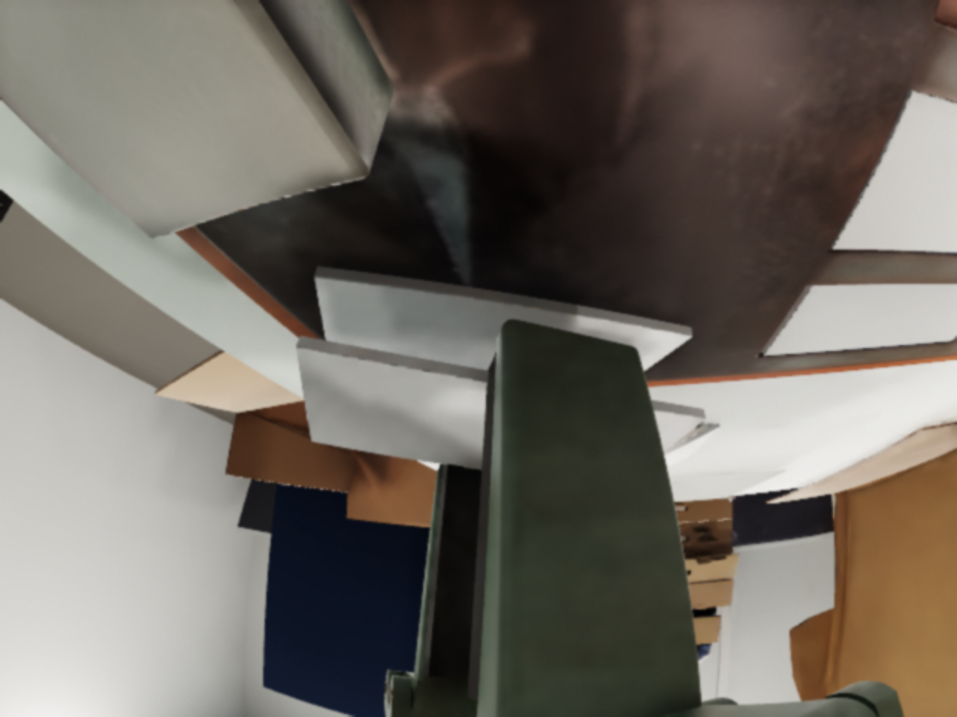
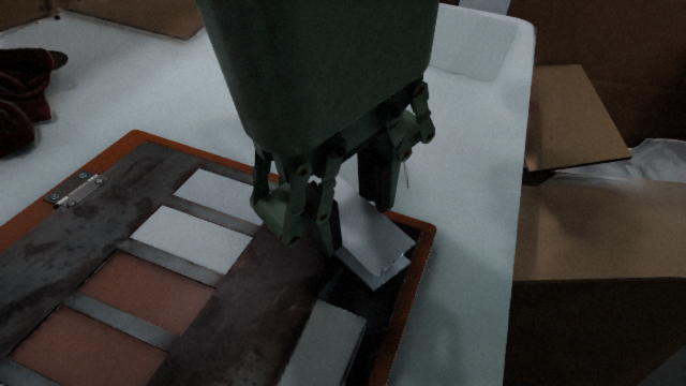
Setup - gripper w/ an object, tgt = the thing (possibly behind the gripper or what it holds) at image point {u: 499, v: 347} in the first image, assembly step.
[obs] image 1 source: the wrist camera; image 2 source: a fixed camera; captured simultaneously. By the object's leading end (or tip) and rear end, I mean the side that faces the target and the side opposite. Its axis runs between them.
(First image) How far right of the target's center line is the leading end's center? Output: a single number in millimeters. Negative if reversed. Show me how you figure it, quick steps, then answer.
Leading end at (497, 425), target at (499, 347)
Gap along the axis ≈ 17.5 mm
Pushed straight on, it lands at (499, 345)
Its miss has a component of 0.7 px left
Scale that way ≈ 4.72 px/mm
Offset = 0.7 / 4.72 = 0.1 mm
Answer: -0.1

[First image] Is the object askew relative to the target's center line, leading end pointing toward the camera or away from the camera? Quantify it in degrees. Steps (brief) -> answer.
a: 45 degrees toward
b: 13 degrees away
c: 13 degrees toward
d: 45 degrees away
Leading end at (497, 425)
10 mm back along its center line: (495, 472)
If it were straight, that would be at (495, 475)
The difference has a component of 1.9 px toward the camera
At about 0.84 px/mm, that's 1.9 / 0.84 = 2.3 mm
Its rear end leans asin(2.3 / 10) = 13° that way, so its leading end points away from the camera
Answer: b

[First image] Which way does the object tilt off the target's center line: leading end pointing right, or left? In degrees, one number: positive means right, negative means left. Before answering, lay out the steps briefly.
Leading end at (497, 425)
10 mm back along its center line: (495, 472)
If it were straight, that would be at (495, 475)
The difference has a component of 0.1 px right
At about 5.31 px/mm, that's 0.1 / 5.31 = 0.0 mm
Its rear end leans asin(0.0 / 10) = 0° that way
Answer: 0

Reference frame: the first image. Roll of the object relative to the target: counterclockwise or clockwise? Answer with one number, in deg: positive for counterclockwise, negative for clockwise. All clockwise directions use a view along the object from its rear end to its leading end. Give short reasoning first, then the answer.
Across its leading end, its midline runs from (307, 392) to (656, 447)
Matched to the target, that would run from (307, 393) to (657, 446)
So it's rolled about 1° clockwise
Answer: -1
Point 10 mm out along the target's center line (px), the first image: (498, 391)
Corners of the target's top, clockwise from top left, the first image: (312, 275), (695, 336), (615, 392), (328, 357)
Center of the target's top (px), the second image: (353, 240)
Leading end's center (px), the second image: (355, 223)
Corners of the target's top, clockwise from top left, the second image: (299, 220), (337, 199), (411, 261), (373, 290)
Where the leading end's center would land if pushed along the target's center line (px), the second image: (353, 241)

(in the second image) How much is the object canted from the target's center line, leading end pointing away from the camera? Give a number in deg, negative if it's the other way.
12
